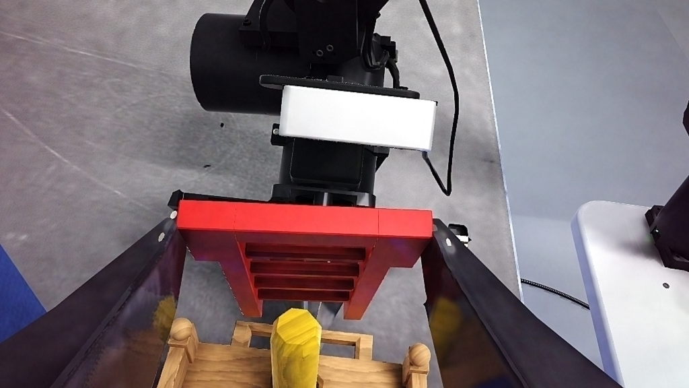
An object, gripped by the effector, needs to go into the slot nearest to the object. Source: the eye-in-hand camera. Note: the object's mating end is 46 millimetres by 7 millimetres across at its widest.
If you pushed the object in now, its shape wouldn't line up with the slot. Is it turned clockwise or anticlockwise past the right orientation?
It's turned anticlockwise past it.
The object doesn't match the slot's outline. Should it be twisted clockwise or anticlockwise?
clockwise
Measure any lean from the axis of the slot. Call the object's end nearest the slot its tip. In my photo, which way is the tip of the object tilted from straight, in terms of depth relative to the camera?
Away from the camera
